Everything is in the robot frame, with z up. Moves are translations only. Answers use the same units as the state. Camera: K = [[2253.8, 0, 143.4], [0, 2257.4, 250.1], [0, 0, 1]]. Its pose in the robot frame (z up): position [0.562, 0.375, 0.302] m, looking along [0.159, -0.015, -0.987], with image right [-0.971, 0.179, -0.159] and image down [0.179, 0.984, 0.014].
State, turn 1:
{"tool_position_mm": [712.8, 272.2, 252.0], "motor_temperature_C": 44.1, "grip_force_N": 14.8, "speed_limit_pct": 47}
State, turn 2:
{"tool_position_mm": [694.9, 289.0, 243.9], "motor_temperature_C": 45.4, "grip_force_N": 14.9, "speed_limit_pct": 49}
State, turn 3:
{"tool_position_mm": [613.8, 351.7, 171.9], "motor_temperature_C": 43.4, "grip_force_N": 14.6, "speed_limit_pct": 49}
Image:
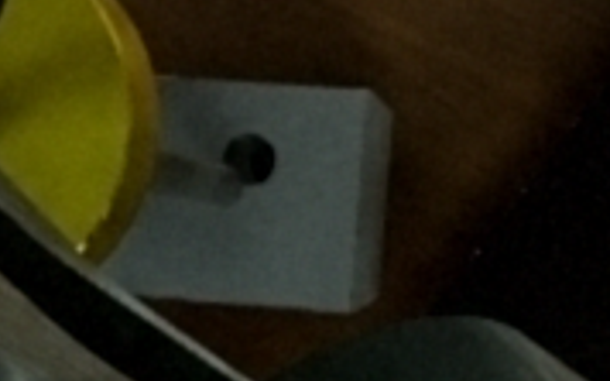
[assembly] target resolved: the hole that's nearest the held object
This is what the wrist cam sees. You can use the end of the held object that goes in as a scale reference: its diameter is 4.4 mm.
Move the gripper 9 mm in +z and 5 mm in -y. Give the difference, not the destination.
[0.0, -5.0, 9.0]
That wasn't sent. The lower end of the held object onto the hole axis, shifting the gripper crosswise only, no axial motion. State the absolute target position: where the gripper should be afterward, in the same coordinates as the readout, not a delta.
[612.0, 348.7, 171.9]
